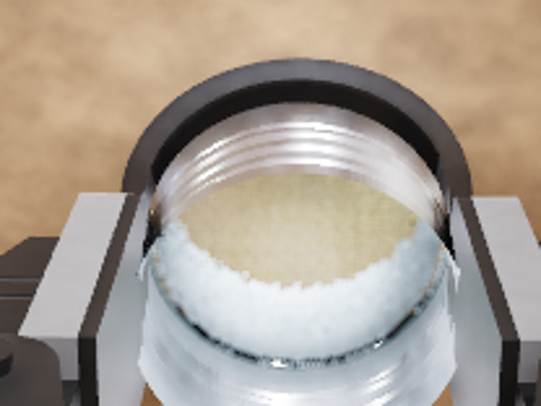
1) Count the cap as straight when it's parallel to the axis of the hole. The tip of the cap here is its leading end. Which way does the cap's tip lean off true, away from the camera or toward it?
Away
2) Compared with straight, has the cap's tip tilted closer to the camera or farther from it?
Farther from the camera.
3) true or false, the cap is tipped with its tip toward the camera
false
